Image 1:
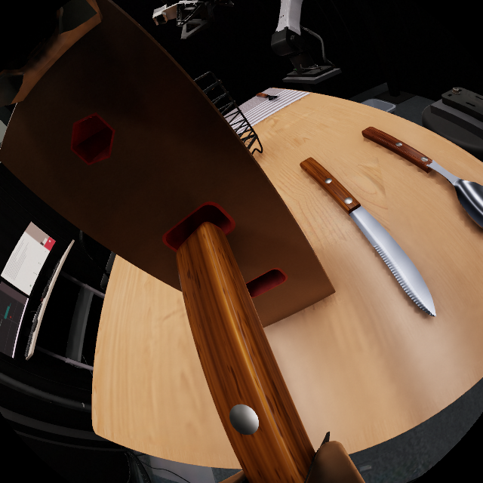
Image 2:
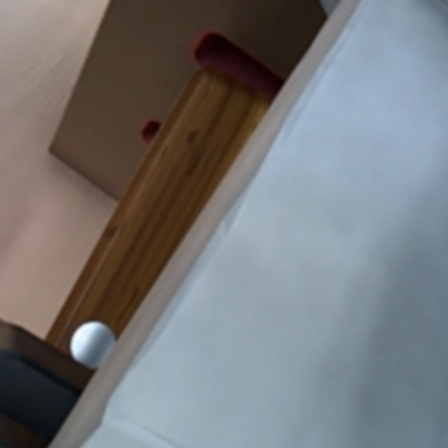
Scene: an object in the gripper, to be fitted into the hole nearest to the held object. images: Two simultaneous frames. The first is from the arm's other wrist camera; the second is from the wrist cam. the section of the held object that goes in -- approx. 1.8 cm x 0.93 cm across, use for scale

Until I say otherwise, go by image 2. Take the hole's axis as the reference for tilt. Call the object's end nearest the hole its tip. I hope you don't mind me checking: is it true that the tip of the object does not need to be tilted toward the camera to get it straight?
Yes

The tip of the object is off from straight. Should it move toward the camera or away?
away

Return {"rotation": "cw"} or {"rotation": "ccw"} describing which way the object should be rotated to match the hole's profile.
{"rotation": "cw"}

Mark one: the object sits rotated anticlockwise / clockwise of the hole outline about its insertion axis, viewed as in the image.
anticlockwise

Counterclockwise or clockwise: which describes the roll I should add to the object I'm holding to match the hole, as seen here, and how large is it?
Clockwise, 7°.

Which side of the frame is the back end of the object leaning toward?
Right

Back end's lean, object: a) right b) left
a
